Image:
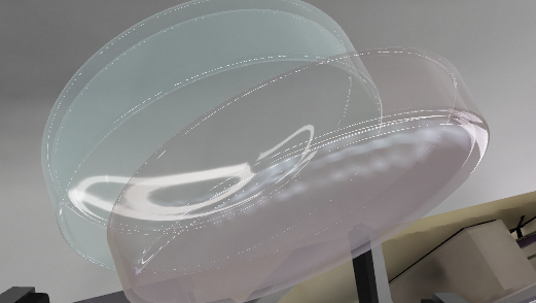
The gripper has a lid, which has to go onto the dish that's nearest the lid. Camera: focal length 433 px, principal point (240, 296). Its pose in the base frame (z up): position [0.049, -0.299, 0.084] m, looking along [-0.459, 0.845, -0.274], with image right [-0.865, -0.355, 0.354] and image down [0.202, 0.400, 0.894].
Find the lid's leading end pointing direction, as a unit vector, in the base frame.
[0.03, -0.05, -1.00]
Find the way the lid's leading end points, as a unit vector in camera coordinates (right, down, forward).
[-0.36, -0.91, 0.22]
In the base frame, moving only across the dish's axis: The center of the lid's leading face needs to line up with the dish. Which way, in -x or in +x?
+x
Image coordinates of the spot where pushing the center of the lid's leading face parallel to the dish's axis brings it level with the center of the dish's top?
(275, 179)
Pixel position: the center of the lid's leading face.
(282, 194)
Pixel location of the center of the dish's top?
(229, 196)
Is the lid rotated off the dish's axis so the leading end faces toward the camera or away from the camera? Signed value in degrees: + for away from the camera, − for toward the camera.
-3
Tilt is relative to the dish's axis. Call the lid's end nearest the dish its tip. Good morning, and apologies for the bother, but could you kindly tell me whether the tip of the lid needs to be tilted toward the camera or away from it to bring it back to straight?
Away
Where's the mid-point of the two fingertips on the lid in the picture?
(276, 265)
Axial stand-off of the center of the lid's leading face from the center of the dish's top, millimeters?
5.4 mm
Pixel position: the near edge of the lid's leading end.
(251, 84)
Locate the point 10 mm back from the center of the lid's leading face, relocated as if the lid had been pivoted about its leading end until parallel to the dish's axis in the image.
(295, 222)
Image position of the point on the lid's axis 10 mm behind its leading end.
(295, 223)
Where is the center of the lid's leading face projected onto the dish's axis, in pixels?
(235, 211)
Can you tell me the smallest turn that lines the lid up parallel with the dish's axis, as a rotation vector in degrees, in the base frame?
[3, 2, 0]
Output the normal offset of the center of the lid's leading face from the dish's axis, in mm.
15.1 mm
